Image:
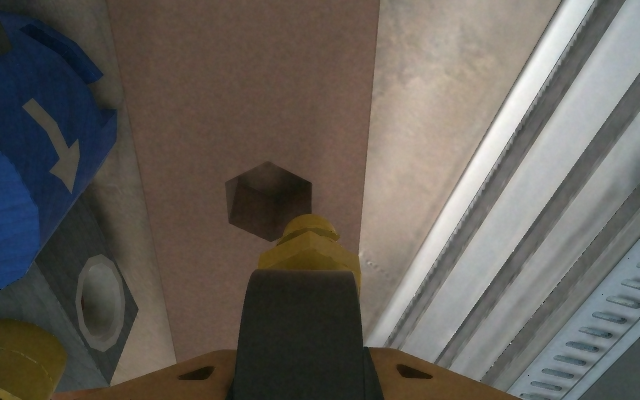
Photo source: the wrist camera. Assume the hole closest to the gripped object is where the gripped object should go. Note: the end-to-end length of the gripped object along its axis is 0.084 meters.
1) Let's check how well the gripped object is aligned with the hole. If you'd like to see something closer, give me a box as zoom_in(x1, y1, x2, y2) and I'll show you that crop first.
zoom_in(140, 50, 490, 400)
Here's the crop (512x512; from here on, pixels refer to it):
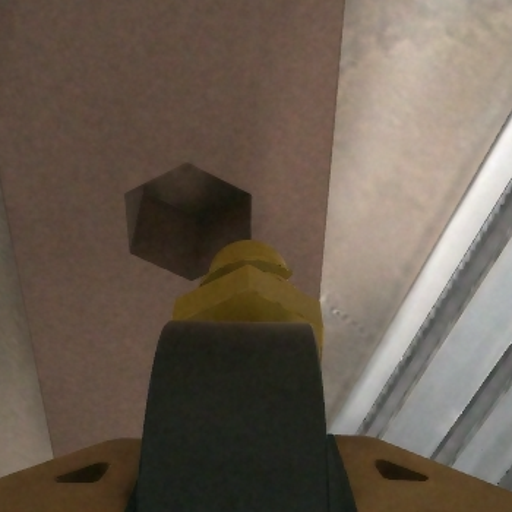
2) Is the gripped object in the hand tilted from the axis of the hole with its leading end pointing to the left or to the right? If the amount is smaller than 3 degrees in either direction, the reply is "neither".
neither
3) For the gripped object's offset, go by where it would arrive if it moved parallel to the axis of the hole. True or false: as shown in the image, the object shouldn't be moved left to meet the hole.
False
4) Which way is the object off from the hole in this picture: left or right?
right
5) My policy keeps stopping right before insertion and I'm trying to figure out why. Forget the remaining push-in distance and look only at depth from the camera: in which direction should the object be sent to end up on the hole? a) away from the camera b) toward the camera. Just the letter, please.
b
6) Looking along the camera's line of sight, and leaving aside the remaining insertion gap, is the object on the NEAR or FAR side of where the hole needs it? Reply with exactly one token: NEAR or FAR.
FAR
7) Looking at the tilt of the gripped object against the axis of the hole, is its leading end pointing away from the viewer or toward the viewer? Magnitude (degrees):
6 degrees away
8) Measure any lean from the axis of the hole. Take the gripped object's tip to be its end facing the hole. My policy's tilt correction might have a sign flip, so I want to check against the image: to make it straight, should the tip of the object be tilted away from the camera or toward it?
The tip should be tilted toward the camera.
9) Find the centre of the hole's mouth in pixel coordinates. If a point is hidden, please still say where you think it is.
[189, 224]
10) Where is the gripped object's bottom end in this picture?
[248, 269]
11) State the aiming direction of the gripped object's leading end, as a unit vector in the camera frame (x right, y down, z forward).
[-0.01, -0.45, 0.89]
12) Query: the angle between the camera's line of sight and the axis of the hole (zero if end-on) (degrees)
34
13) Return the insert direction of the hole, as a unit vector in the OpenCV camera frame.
[-0.02, -0.54, 0.84]
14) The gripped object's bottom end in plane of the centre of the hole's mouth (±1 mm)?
no
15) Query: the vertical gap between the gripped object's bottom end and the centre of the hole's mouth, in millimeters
11.8
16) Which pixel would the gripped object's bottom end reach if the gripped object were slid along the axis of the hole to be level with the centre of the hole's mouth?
[248, 235]
